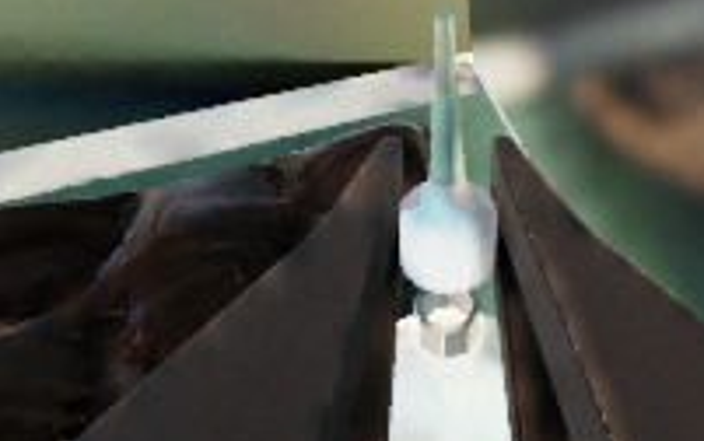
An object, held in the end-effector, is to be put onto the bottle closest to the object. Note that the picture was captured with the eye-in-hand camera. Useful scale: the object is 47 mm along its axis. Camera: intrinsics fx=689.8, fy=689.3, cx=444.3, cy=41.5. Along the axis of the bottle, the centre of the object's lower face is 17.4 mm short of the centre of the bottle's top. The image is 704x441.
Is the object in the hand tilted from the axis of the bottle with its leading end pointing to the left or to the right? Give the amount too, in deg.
0 degrees
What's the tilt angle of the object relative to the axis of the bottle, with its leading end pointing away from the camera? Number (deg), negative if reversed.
0
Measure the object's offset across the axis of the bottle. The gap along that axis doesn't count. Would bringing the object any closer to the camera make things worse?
Yes
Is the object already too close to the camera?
Yes
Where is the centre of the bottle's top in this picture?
(447,303)
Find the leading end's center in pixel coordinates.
(448,253)
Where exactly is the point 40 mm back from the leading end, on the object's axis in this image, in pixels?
(444,58)
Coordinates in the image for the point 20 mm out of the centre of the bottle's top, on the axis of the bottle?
(446,230)
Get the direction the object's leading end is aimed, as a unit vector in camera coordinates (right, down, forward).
[0.01, 0.83, 0.56]
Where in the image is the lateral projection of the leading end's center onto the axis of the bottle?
(446,240)
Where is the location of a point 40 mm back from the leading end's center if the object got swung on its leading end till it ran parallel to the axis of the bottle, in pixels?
(446,57)
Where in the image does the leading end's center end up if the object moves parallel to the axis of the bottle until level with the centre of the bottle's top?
(448,316)
